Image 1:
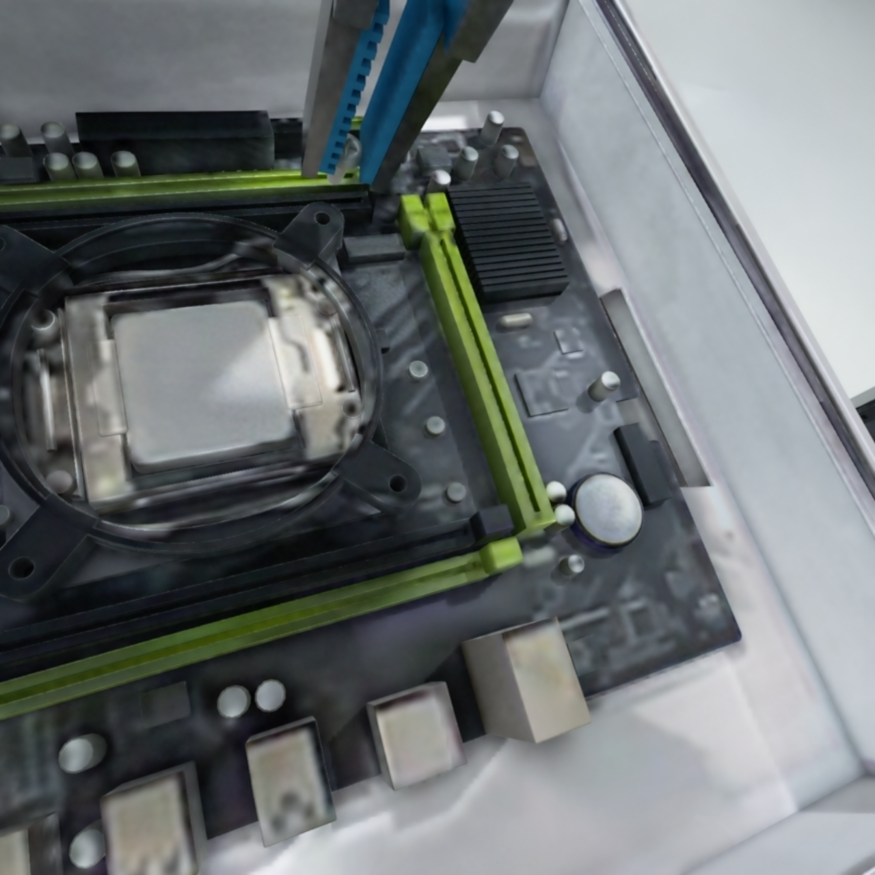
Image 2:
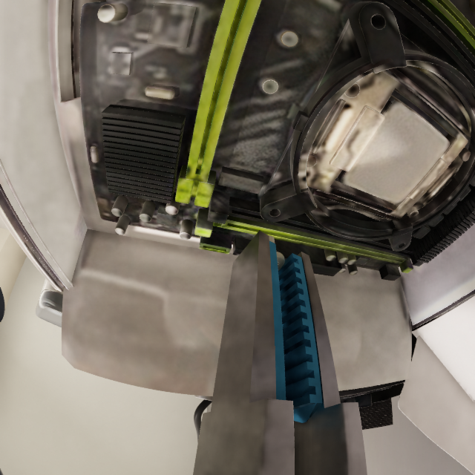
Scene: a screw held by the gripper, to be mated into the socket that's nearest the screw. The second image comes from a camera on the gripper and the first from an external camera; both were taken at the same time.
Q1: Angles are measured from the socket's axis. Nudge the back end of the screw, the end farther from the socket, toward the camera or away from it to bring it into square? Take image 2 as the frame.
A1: Away from it
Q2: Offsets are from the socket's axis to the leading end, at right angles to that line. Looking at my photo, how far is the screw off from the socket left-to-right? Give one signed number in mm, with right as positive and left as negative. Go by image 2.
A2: -3 mm
